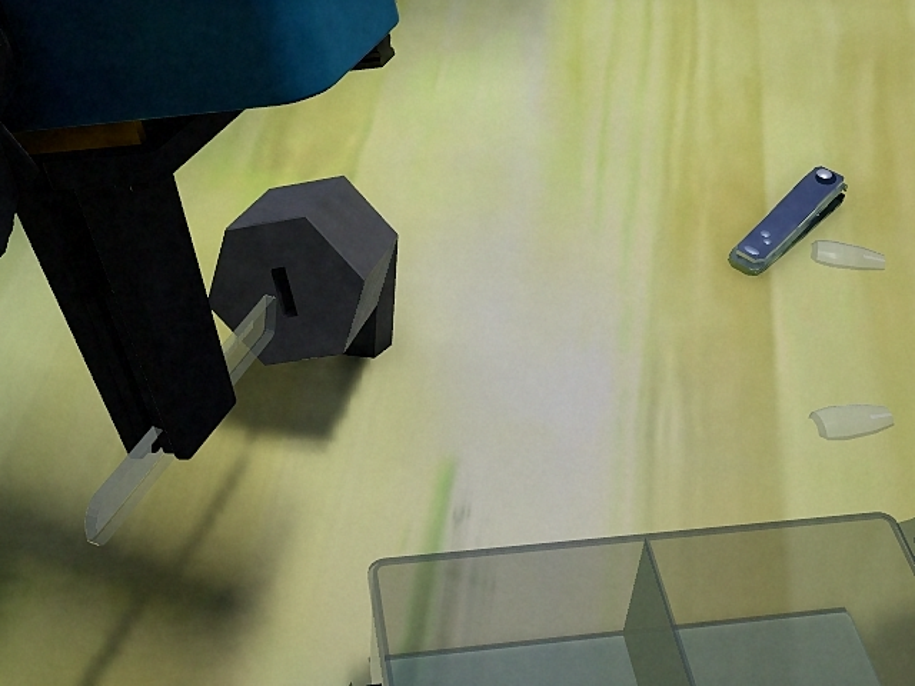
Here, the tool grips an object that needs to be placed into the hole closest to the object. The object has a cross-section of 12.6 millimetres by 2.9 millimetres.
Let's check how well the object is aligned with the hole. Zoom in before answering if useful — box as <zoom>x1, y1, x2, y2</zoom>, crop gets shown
<zoom>190, 230, 340, 380</zoom>
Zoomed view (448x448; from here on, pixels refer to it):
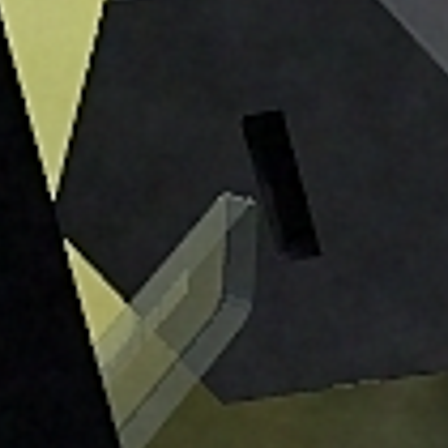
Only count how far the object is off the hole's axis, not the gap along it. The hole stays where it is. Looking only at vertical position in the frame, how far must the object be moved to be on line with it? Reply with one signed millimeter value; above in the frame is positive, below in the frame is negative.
+2.7 mm
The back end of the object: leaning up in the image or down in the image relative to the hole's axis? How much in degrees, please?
down, 11°
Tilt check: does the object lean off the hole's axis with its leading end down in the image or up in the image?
up
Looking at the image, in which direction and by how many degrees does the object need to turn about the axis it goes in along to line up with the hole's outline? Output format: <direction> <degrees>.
counterclockwise 23
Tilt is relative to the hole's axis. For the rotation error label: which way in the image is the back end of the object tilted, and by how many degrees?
Left, 8°
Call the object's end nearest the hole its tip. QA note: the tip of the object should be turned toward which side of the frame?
Left
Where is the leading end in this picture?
(241,248)
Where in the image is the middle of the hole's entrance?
(280,186)
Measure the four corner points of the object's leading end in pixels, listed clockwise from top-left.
(229,184), (259,193), (252,311), (223,302)
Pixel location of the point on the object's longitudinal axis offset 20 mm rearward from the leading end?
(137,372)
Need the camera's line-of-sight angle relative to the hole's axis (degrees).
26°
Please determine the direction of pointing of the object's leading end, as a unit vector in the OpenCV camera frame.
[0.33, -0.52, 0.79]
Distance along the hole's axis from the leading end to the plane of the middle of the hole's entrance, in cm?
0.85 cm
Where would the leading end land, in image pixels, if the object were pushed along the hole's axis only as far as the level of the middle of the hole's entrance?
(270,214)
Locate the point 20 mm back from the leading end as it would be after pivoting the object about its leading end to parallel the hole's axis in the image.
(167,334)
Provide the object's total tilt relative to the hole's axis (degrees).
14°
